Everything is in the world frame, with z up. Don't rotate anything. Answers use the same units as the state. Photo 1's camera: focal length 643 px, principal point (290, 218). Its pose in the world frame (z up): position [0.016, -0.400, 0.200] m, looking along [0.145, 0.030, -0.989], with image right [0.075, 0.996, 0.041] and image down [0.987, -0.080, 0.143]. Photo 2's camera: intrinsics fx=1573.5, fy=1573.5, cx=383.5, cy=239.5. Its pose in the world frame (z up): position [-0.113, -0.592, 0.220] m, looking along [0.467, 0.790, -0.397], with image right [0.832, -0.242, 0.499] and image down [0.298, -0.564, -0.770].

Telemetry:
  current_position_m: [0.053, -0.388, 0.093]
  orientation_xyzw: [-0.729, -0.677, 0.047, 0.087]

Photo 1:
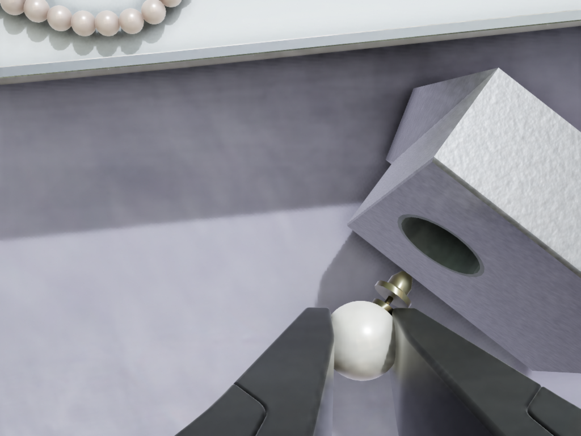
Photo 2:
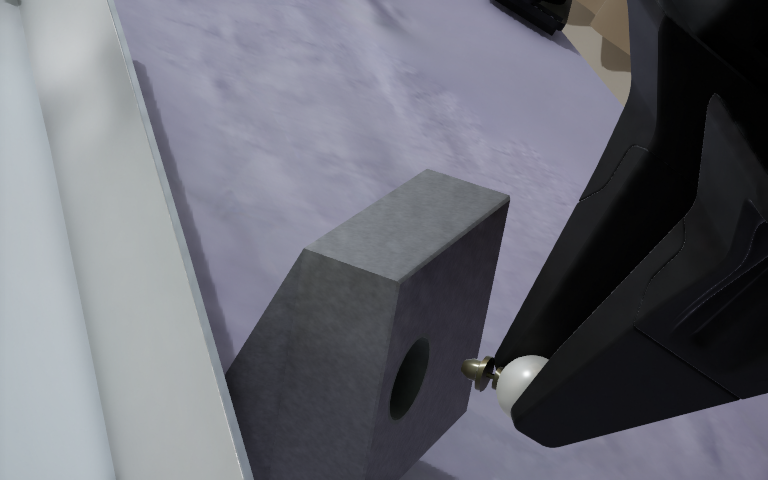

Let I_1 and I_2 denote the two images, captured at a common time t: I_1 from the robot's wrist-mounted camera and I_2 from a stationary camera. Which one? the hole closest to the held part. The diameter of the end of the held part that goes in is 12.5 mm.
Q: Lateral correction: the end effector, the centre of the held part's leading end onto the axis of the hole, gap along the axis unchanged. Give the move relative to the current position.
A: [0.005, 0.001, -0.008]
